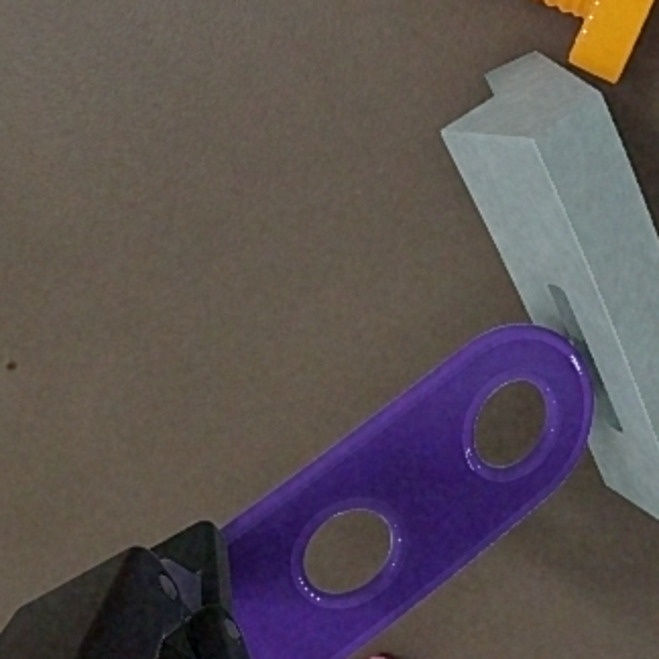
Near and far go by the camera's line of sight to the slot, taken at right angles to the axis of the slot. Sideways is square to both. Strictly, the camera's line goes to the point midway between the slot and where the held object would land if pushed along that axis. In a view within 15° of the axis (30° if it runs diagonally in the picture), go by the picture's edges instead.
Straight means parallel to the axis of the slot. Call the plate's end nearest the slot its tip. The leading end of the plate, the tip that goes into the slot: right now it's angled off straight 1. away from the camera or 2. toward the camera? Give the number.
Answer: 1
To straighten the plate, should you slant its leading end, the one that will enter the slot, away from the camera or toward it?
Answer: toward
